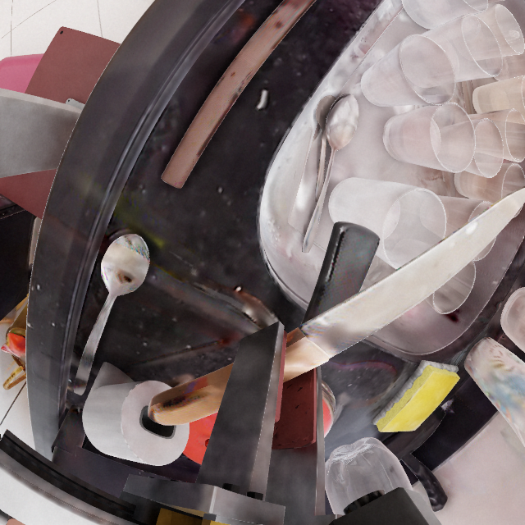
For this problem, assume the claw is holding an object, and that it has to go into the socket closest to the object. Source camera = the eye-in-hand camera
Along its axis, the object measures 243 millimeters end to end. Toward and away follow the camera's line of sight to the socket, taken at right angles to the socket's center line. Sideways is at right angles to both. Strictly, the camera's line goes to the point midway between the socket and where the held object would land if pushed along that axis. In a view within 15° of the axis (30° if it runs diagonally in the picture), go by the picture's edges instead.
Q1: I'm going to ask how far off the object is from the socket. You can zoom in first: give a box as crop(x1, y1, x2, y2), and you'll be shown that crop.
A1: crop(110, 350, 280, 520)
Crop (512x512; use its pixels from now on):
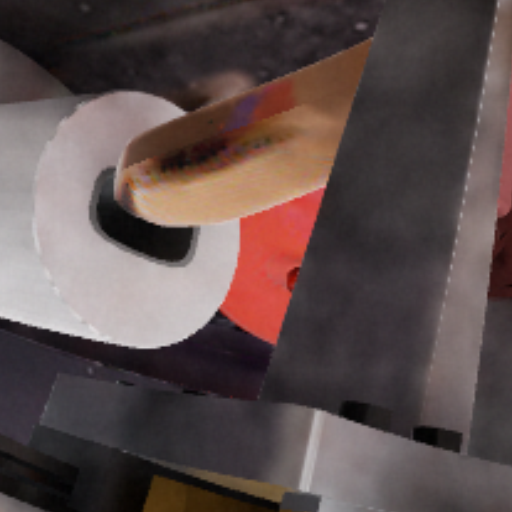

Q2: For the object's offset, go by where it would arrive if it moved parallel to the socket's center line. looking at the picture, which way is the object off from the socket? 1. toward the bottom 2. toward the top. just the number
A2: 2

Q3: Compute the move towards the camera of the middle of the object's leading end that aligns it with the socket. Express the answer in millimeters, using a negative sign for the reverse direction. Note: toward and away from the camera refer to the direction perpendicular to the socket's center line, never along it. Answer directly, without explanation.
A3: -7.9

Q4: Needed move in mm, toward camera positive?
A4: -7.9 mm

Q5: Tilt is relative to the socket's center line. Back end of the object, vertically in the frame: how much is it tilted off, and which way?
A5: 12°, up

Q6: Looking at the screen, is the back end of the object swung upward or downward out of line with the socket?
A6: upward
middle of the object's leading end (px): (143, 193)
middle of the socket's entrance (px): (147, 219)
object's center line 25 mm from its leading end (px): (216, 165)
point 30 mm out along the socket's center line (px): (241, 218)
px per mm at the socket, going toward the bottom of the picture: 4.2
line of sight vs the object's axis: 39°
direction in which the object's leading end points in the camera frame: [-0.79, 0.55, 0.27]
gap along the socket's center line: 9.1 mm
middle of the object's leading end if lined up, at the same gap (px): (173, 219)
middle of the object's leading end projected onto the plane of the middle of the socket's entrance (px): (118, 193)
